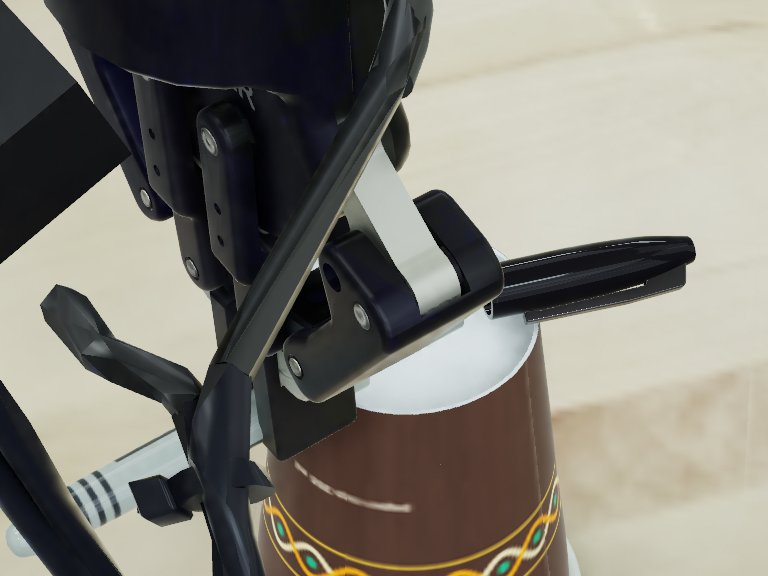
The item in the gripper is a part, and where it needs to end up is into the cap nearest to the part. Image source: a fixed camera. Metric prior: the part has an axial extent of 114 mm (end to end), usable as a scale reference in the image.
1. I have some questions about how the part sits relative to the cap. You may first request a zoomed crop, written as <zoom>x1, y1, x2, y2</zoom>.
<zoom>420, 240, 540, 360</zoom>
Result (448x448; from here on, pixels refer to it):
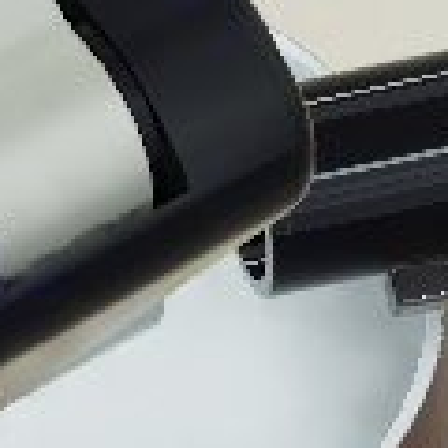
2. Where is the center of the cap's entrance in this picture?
(242,199)
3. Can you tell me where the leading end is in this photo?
(122,261)
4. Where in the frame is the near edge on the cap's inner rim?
(259,195)
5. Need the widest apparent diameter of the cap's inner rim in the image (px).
166
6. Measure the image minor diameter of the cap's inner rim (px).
35
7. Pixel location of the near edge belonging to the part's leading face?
(148,252)
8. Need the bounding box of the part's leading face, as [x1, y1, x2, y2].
[80, 196, 164, 326]
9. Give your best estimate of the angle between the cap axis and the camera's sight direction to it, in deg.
78
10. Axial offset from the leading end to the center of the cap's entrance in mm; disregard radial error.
10 mm
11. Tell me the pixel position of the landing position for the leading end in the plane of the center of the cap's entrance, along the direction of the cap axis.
(273,228)
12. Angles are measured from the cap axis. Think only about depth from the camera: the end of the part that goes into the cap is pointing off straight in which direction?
Away from the camera
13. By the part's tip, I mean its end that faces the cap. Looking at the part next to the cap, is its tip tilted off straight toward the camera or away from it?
Its tip is tilted off away from the camera.
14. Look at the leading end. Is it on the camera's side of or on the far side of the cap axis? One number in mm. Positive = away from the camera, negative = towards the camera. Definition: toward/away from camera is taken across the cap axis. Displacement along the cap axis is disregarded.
-7
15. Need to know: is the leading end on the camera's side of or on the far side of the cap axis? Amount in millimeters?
7 mm to the camera's side
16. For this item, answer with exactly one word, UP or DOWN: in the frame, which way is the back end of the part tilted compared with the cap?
DOWN
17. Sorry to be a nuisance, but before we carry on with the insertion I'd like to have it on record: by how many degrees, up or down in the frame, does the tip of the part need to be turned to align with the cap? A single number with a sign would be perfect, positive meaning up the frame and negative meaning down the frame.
-15°
